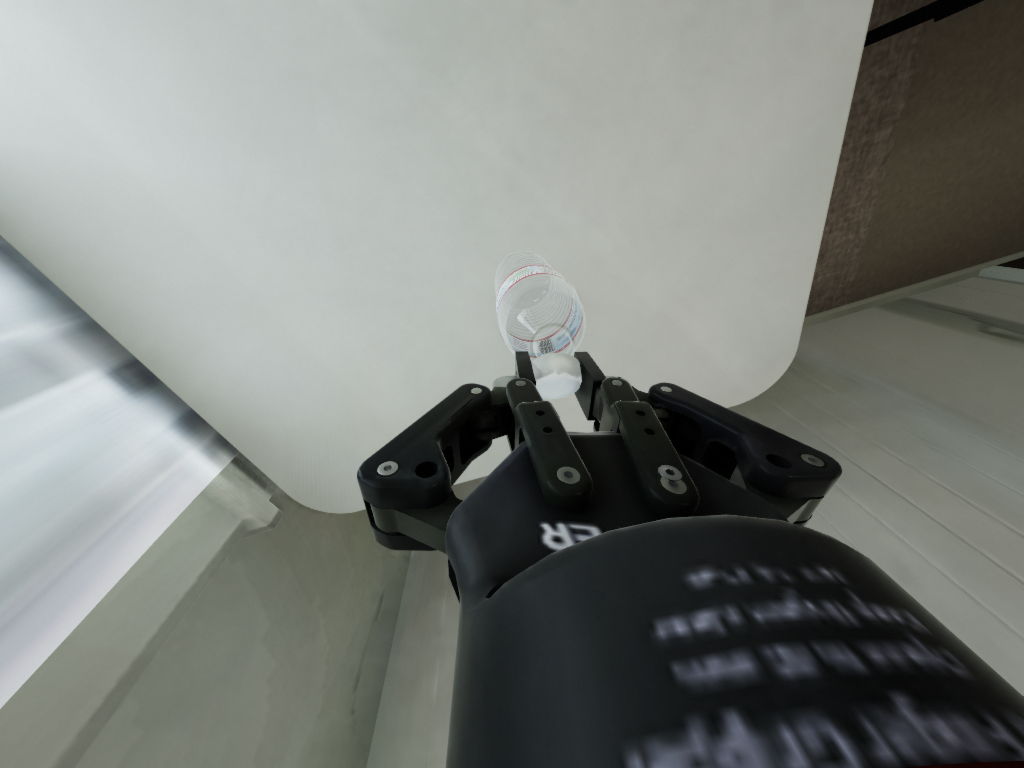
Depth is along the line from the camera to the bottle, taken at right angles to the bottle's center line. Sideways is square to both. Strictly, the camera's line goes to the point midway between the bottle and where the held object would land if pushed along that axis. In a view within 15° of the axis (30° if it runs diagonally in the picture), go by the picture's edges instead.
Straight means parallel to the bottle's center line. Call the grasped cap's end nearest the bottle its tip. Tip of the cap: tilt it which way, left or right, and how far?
12° to the left

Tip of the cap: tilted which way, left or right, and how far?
12° to the right

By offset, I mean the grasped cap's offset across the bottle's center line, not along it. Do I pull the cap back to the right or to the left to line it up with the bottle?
right

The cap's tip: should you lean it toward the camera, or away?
away

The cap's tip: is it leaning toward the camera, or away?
toward
